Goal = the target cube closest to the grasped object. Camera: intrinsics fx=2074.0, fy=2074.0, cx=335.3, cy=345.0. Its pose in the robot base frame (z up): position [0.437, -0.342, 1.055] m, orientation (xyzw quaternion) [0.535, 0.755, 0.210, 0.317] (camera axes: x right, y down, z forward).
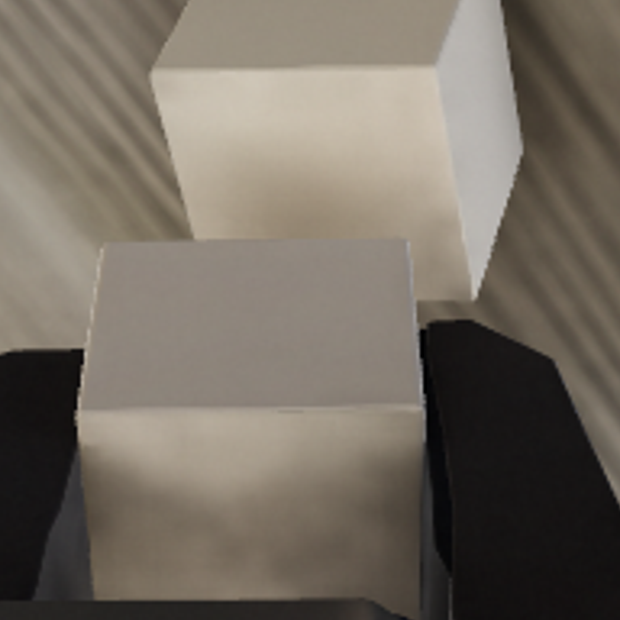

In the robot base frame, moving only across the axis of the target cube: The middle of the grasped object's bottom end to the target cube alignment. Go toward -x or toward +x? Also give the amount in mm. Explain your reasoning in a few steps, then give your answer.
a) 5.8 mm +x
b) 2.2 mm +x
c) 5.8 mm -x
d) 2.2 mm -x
Move to the right ≈ -1.9 mm, along [0.08, 1.00, 0.00]
Move away from the viewer ≈ -5.6 mm, along [1.00, -0.08, 0.00]
x: -1.9 × 0.08 + -5.6 × 1.0 = -5.8 mm
Final answer: c
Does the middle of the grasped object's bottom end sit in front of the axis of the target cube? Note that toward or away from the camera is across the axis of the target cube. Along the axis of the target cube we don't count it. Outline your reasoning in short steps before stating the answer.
Leading end at (260, 367), target cube at (314, 192)
Gap along the axis ≈ 20.9 mm
Pushed straight on, it lands at (315, 236)
Its miss has a component of 40.5 px away from the viewer
Scale that way ≈ 7.17 px/mm
Offset = 40.5 / 7.17 = 5.6 mm
Final answer: No
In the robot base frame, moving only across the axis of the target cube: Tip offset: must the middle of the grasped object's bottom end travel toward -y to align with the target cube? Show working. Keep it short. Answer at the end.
Move to the right ≈ -1.9 mm, along [0.08, 1.00, 0.00]
Move away from the viewer ≈ -5.6 mm, along [1.00, -0.08, 0.00]
y: -1.9 × 1.0 + -5.6 × -0.08 = -1.5 mm
Final answer: Yes
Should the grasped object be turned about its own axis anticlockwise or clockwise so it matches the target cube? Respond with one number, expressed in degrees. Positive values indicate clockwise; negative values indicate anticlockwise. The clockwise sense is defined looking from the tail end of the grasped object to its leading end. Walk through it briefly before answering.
Across its leading end, its midline runs from (111, 370) to (408, 365)
Matched to the target cube, that would run from (115, 389) to (406, 346)
So it's rolled about 9° clockwise
Final answer: -9
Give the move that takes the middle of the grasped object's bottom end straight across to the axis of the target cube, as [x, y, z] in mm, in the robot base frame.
[-5.8, -1.4, 0.0]
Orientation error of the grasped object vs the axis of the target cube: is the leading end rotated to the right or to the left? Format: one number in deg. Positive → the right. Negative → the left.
-12
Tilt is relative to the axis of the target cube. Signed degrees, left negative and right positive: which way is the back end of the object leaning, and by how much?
+12°
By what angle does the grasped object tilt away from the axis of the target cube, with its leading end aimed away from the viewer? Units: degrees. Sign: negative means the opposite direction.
13
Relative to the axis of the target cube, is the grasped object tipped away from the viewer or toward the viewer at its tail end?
Toward
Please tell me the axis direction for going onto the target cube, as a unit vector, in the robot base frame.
[0.00, 0.00, -1.00]
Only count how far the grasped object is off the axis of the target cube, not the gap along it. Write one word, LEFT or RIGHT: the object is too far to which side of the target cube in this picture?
RIGHT
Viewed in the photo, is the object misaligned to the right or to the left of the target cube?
Right
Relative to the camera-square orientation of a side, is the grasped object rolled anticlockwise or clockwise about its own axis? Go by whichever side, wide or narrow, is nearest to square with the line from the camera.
Anticlockwise
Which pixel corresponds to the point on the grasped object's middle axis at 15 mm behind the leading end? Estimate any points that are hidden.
(258, 460)
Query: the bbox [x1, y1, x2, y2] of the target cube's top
[143, 68, 478, 309]
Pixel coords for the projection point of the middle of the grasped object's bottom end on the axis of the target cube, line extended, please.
(258, 322)
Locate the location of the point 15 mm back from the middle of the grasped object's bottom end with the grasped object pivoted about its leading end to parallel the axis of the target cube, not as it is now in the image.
(215, 474)
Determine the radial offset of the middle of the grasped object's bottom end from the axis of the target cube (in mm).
6.0
